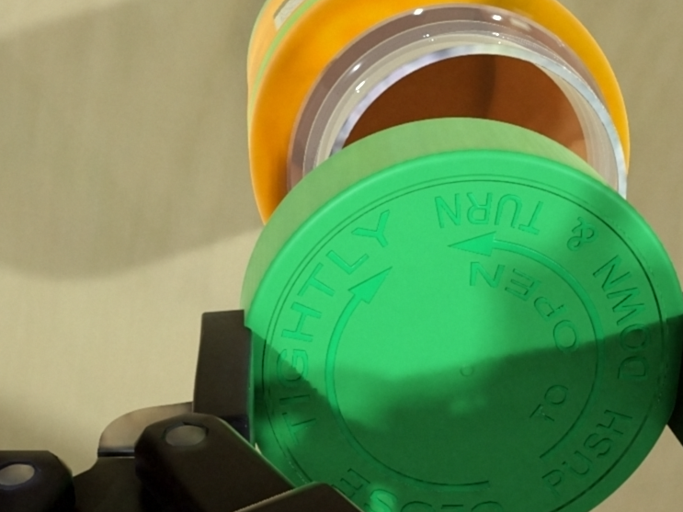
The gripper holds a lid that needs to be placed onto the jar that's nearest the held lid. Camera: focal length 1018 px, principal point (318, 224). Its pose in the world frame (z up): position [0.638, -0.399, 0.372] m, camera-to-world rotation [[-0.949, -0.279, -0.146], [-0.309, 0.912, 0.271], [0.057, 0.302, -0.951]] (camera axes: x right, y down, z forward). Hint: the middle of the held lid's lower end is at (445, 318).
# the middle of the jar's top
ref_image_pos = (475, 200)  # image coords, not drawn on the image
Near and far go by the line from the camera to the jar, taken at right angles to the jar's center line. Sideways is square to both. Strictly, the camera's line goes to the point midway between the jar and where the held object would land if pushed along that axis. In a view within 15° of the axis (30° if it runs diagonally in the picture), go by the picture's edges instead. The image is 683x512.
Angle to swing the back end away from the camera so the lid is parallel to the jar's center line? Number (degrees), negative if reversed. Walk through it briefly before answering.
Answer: Leading end at (445, 318)
10 mm back along its center line: (456, 344)
If it were straight, that would be at (456, 342)
The difference has a component of 1.8 px away from the camera
At about 5.64 px/mm, that's 1.8 / 5.64 = 0.3 mm
Its back end leans asin(0.3 / 10) = 2° that way, so its leading end points toward the camera
So: -2
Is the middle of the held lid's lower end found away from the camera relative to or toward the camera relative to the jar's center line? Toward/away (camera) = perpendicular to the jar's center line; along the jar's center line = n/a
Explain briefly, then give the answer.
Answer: Leading end at (445, 318), jar at (475, 200)
Gap along the axis ≈ 33.7 mm
Pushed straight on, it lands at (415, 253)
Its miss has a component of 16.0 px away from the camera
Scale that way ≈ 4.68 px/mm
Offset = 16.0 / 4.68 = 3.4 mm
So: Away
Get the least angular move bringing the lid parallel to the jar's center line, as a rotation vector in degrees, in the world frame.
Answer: [2, 1, 0]
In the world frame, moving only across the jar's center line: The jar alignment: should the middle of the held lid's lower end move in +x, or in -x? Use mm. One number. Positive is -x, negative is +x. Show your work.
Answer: Move right ≈ 15.6 mm, along [-0.66, -0.75, 0.00]
Move away from the camera ≈ -3.4 mm, along [-0.75, 0.66, 0.00]
x: 15.6 × -0.66 + -3.4 × -0.75 = -7.7 mm
So: 7.7
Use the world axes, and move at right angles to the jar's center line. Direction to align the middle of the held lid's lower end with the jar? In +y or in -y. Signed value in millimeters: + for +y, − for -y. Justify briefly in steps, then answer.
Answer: Move right ≈ 15.6 mm, along [-0.66, -0.75, 0.00]
Move away from the camera ≈ -3.4 mm, along [-0.75, 0.66, 0.00]
y: 15.6 × -0.75 + -3.4 × 0.66 = -13.9 mm
So: -13.9
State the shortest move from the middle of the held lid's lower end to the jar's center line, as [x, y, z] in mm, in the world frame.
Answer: [-7.8, -13.9, 0.0]
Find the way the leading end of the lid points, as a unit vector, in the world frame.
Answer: [0.01, -0.03, -1.00]
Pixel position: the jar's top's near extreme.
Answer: (400, 66)
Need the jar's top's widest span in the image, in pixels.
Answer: 311
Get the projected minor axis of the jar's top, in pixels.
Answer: 291
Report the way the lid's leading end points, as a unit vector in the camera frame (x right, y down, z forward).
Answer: [-0.06, -0.33, 0.94]
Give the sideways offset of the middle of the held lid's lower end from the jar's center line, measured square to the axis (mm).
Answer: 15.9
